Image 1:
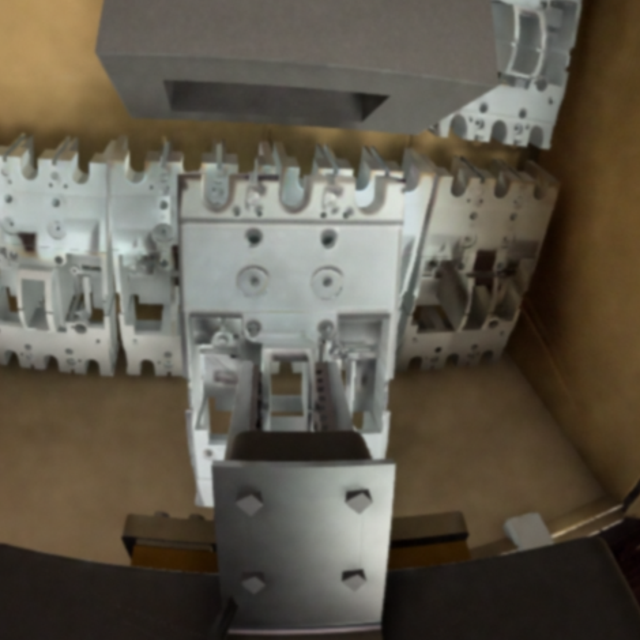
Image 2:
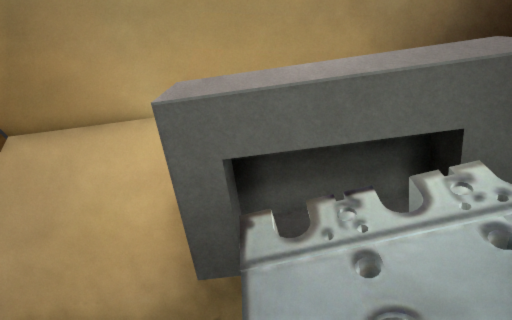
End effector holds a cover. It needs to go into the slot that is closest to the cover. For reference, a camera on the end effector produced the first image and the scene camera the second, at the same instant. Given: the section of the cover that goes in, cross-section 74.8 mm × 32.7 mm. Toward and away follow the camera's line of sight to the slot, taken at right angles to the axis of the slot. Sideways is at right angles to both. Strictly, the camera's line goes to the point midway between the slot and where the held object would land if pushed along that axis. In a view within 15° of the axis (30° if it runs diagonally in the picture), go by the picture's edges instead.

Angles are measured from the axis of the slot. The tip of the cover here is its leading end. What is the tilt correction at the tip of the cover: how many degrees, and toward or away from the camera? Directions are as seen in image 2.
12° away from the camera
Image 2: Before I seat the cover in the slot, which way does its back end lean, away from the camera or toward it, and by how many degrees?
Away from the camera, by 12 degrees.
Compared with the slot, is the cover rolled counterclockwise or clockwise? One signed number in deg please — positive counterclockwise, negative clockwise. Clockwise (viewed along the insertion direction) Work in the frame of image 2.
+7
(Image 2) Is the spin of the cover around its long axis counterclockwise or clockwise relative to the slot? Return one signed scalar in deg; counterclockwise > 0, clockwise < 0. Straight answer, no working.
+7
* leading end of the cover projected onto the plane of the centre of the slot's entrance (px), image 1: (293, 100)
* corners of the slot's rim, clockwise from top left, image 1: (162, 80), (390, 95), (361, 122), (171, 111)
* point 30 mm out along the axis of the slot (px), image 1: (270, 181)
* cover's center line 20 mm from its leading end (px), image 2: (427, 294)
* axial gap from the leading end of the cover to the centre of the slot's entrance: 27.5 mm
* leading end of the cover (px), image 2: (392, 227)
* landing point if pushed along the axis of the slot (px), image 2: (362, 181)
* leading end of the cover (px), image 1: (291, 174)
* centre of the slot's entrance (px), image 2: (342, 193)
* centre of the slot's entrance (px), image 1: (273, 102)
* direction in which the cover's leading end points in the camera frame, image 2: [-0.05, -0.56, 0.83]
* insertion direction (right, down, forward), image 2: [0.00, -0.39, 0.92]
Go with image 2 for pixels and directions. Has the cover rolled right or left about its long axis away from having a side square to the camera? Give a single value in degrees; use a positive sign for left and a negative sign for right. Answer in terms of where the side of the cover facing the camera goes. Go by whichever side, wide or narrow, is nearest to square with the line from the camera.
-16
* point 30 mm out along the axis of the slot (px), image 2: (369, 247)
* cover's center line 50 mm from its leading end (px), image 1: (288, 310)
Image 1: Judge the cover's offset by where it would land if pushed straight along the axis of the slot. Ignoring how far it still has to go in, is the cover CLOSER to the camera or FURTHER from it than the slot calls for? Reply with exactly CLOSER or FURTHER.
CLOSER
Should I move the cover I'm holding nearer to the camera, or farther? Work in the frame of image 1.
I should move it farther.
